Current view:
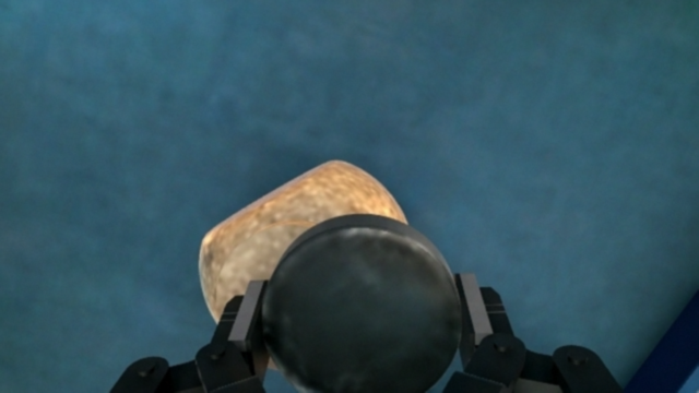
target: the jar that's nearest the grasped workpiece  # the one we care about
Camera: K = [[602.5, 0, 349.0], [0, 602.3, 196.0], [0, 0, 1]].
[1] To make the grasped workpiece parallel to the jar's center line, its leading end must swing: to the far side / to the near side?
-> Far side
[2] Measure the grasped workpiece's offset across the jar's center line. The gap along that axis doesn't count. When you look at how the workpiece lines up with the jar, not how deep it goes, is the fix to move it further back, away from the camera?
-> Yes
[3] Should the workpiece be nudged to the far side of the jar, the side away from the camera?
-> Yes
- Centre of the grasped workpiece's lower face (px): (362, 304)
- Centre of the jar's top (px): (291, 300)
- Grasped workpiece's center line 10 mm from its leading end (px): (361, 316)
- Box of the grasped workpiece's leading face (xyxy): [269, 213, 456, 388]
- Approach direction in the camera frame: [0.04, -0.15, 0.99]
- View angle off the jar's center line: 20 degrees
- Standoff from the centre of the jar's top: 4.6 mm
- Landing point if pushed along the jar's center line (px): (362, 299)
